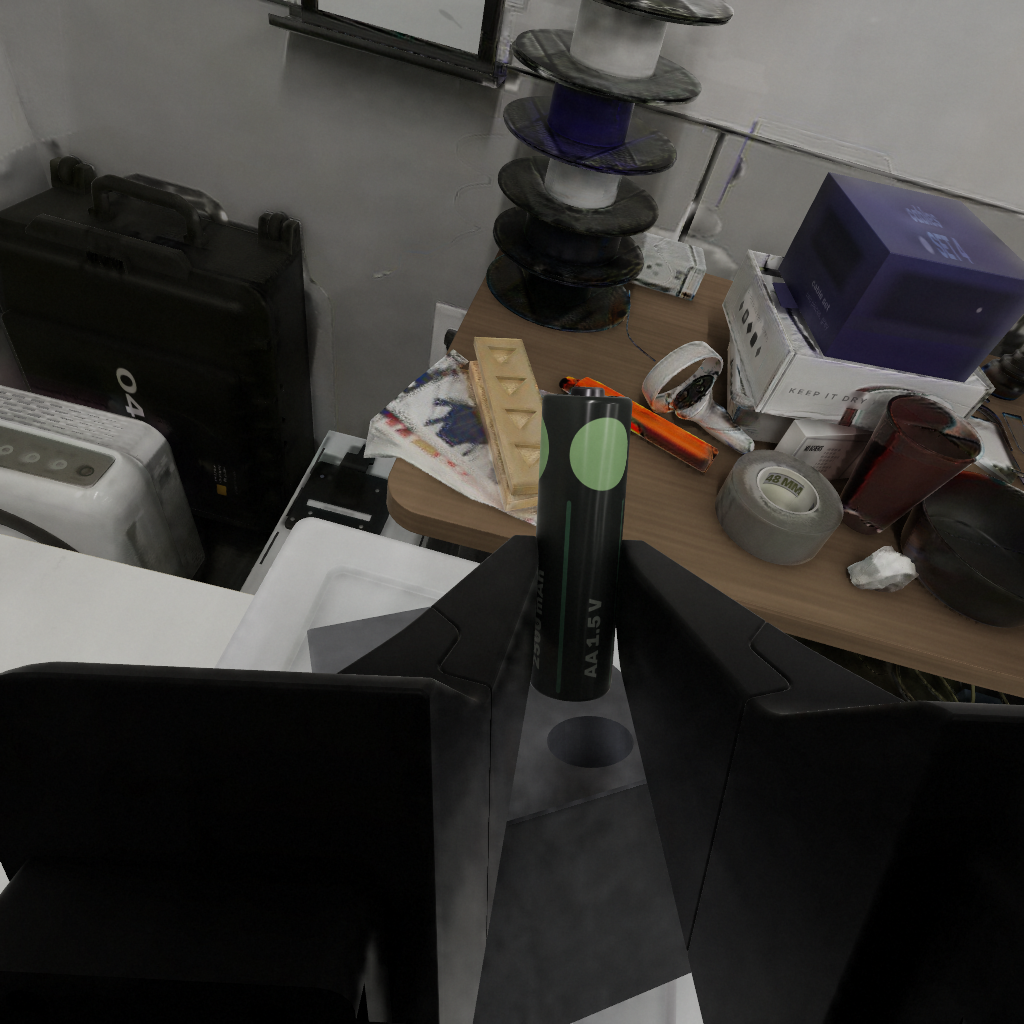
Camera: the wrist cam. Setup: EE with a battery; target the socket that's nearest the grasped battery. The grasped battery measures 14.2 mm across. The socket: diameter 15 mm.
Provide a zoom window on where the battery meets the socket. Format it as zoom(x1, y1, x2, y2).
zoom(320, 340, 780, 800)
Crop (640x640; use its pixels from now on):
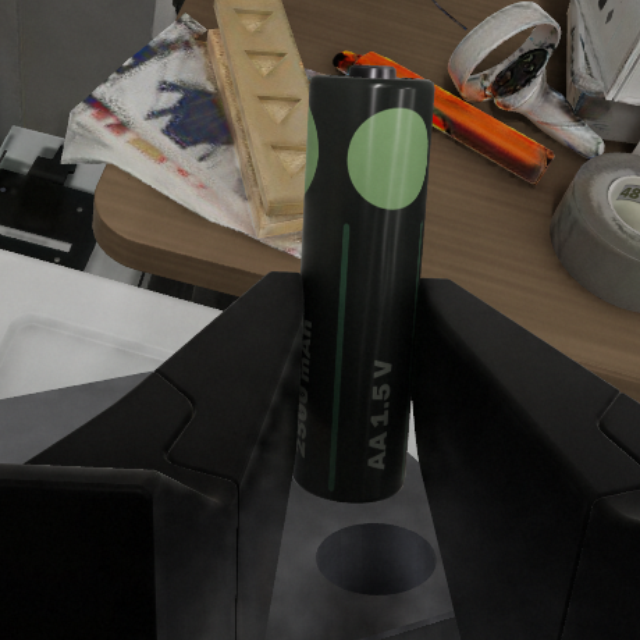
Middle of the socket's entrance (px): (375, 556)
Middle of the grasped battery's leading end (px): (347, 479)
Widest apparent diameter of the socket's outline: 121 px
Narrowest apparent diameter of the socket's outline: 72 px
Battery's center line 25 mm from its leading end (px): (359, 285)
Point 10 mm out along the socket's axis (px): (373, 485)
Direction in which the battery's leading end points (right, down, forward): [-0.04, 0.98, 0.20]
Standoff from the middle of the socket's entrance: 10 mm
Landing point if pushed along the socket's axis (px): (349, 548)

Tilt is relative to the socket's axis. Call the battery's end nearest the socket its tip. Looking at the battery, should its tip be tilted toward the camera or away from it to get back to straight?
away

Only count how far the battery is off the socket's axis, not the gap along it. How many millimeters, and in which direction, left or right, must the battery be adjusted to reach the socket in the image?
3 mm, right

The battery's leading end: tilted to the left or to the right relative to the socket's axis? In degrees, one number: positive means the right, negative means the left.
-5.0

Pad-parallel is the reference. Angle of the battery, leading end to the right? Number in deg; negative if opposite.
-0.1

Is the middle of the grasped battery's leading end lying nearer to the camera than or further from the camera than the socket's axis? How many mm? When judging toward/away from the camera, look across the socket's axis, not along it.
2 mm further

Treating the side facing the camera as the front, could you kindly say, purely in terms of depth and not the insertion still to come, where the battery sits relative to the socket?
Behind it
